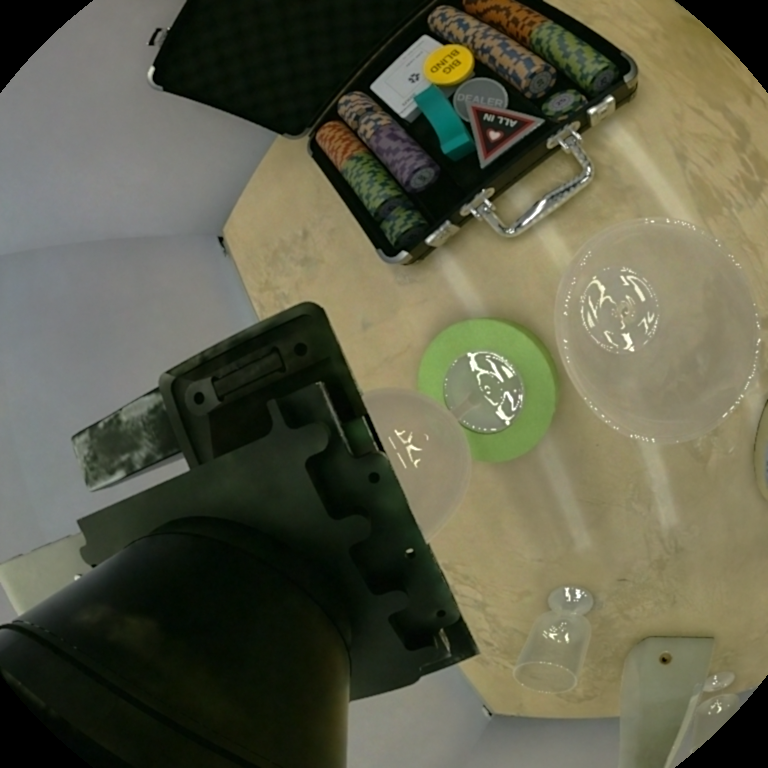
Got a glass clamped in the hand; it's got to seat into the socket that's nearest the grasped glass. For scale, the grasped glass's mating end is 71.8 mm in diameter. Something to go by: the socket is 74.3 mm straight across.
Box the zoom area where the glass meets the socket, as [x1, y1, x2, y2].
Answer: [360, 310, 580, 530]
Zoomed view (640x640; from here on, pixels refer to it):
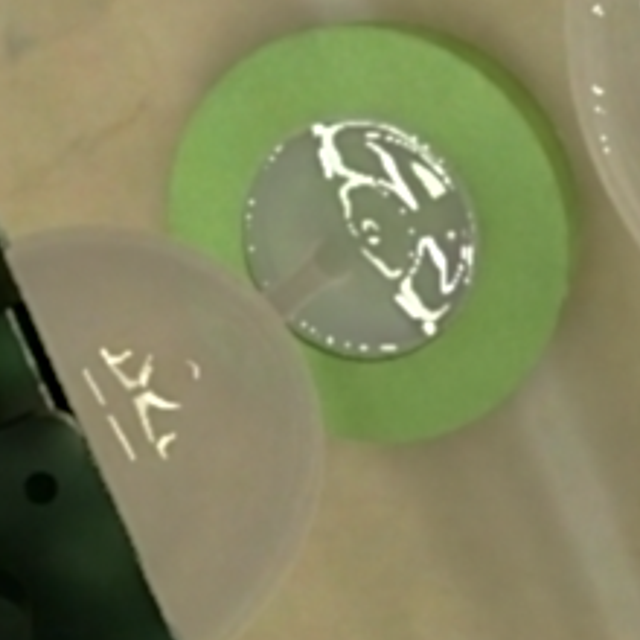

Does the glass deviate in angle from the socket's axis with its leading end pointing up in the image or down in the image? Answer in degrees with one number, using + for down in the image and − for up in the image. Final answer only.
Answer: -1

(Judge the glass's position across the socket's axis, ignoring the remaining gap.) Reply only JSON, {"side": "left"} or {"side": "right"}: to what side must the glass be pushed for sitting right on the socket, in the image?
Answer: {"side": "left"}

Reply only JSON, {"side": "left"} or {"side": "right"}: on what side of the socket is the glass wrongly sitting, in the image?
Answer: {"side": "right"}

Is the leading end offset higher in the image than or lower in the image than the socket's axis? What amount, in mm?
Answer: higher, 6 mm

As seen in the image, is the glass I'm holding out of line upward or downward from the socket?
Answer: upward
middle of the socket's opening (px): (352, 245)
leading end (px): (359, 236)
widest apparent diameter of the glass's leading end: 247 px
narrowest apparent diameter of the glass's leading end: 224 px
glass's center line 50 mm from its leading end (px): (294, 291)
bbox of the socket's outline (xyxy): [241, 121, 472, 362]
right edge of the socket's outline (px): (472, 269)
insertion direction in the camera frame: [0.59, -0.24, 0.77]
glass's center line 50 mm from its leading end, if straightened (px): (290, 288)
